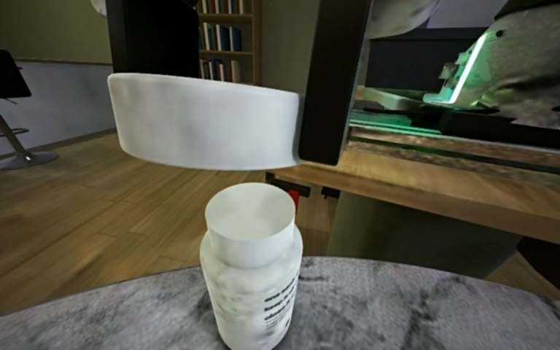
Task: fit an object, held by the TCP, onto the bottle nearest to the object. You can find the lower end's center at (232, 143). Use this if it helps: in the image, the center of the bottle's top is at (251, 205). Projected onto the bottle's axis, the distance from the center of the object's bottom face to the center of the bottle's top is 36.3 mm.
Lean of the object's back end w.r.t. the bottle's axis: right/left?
right
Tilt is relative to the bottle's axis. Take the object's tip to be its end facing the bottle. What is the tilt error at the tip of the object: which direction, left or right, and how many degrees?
Left, 5°
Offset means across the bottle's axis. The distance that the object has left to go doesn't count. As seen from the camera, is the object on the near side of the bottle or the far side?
near
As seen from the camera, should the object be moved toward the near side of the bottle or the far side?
far
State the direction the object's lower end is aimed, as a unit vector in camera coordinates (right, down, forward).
[-0.10, 0.93, 0.35]
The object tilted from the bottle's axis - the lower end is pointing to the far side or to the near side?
near side
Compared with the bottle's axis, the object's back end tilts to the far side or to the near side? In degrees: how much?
far side, 8 deg
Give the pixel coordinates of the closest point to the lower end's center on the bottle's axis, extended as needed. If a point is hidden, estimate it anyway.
(249, 126)
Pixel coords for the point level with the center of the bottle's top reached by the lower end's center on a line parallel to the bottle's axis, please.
(240, 235)
